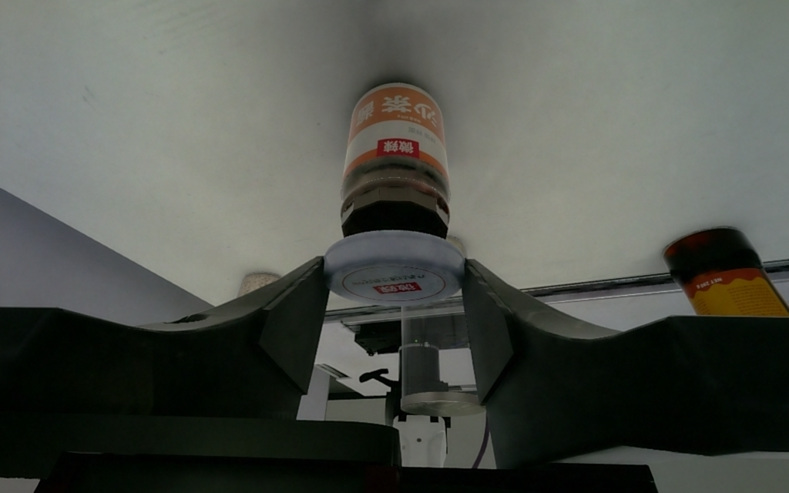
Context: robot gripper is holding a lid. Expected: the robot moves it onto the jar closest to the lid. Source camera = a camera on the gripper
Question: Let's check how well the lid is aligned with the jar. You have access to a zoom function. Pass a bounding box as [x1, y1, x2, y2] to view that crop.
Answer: [280, 90, 520, 330]
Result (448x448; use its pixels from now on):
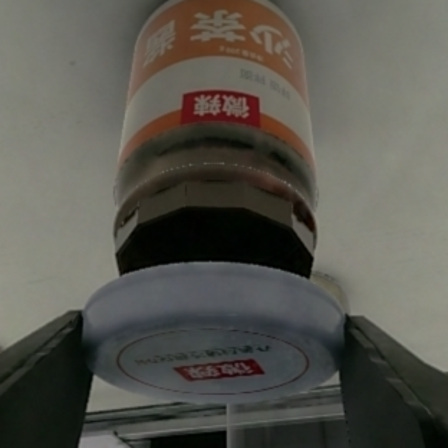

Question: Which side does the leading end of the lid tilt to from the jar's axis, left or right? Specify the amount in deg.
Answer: left, 1 degree

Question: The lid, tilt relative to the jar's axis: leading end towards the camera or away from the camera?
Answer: towards

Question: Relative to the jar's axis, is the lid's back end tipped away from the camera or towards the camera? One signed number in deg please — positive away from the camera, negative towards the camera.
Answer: 8

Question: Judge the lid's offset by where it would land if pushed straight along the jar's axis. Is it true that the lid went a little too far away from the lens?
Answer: No

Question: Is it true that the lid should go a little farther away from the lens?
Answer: Yes
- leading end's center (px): (213,323)
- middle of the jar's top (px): (214,272)
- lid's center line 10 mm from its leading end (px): (212,362)
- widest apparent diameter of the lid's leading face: 262 px
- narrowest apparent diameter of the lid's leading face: 106 px
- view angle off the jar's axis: 54 degrees
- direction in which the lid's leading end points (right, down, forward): [0.01, -0.90, 0.44]
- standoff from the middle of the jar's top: 23.9 mm
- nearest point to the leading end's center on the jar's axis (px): (212,347)
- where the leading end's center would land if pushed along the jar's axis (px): (215,246)
